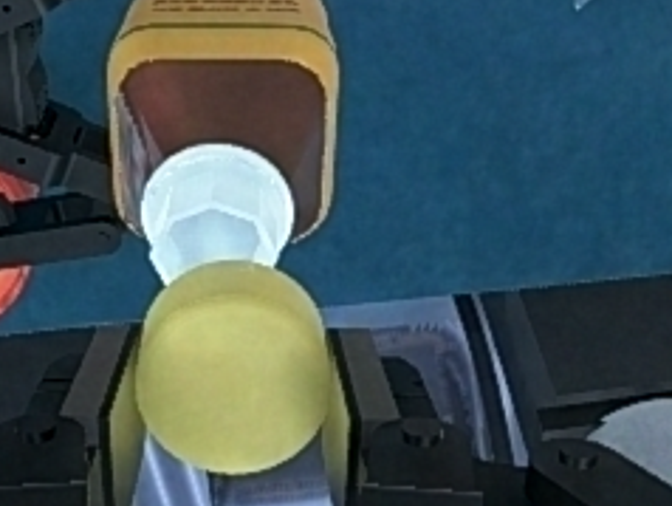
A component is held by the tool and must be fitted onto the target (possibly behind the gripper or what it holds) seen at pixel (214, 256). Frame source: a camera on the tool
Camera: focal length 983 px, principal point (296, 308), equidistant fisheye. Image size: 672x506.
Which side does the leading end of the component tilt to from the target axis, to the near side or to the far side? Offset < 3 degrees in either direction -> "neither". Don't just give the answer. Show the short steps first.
If it were straight, the component would be seen about 38° from end-on
It's seen about 23° from end-on
Its rear end leans 38 - 23 = 15° to the near side, so its leading end points to the far side
So: far side
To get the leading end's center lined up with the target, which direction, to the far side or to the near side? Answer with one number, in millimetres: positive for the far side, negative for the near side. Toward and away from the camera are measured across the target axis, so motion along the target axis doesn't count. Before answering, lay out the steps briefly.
Leading end at (233, 346), target at (214, 256)
Gap along the axis ≈ 35.7 mm
Pushed straight on, it lands at (237, 236)
Its miss has a component of 21.4 px to the near side
Scale that way ≈ 4.26 px/mm
Offset = 21.4 / 4.26 = 5.0 mm
So: 5.0
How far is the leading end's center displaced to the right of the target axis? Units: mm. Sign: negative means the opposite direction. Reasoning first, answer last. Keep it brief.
Leading end at (233, 346), target at (214, 256)
Gap along the axis ≈ 35.7 mm
Pushed straight on, it lands at (237, 236)
Its miss has a component of 22.3 px right
Scale that way ≈ 5.0 px/mm
Offset = 22.3 / 5.0 = 4.5 mm
So: 4.5
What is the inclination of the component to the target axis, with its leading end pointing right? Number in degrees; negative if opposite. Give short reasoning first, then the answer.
Leading end at (233, 346)
10 mm back along its center line: (233, 371)
If it were straight, that would be at (232, 384)
The difference has a component of 0.5 px right
At about 6.26 px/mm, that's 0.5 / 6.26 = 0.1 mm
Its rear end leans asin(0.1 / 10) = 1° that way, so its leading end points left
So: -1
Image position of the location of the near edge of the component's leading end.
(238, 259)
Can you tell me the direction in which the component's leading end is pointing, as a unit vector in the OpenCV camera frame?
[-0.06, -0.36, 0.93]
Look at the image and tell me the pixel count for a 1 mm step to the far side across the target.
4.2
